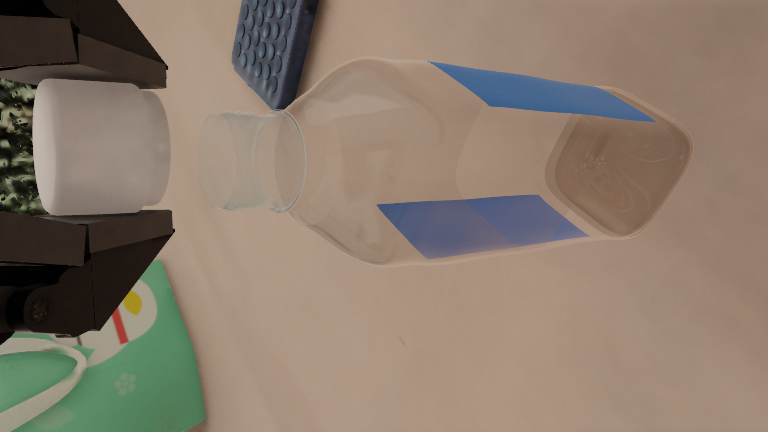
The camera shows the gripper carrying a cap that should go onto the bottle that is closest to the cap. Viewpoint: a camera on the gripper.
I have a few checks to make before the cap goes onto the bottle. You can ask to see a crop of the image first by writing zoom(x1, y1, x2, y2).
zoom(0, 20, 280, 300)
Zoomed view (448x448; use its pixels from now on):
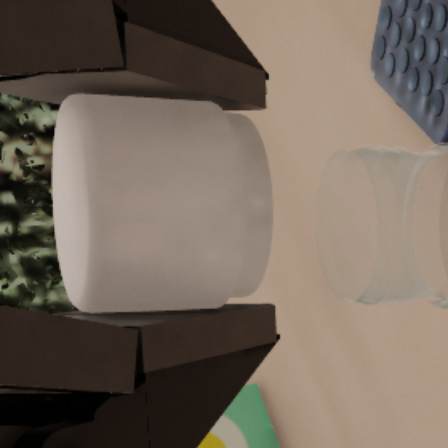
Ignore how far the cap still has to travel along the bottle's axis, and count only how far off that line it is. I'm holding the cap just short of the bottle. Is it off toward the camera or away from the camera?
It's off away from the camera.
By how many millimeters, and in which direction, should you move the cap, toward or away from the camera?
6.7 mm toward the camera
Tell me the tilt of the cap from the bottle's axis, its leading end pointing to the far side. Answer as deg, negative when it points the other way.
-1
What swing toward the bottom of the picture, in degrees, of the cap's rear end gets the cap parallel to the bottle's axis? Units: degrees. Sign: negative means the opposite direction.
0
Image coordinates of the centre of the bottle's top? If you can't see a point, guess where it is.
(356, 226)
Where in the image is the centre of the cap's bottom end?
(243, 206)
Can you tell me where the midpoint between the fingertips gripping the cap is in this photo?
(192, 209)
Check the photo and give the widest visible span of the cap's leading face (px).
183
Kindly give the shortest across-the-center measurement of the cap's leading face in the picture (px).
58
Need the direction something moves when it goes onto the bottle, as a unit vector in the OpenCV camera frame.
[0.78, -0.06, 0.63]
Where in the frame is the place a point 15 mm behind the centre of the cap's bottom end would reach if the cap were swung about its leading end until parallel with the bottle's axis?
(141, 205)
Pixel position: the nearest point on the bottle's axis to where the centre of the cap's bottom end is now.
(257, 226)
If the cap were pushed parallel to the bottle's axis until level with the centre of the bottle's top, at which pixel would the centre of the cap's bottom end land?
(339, 207)
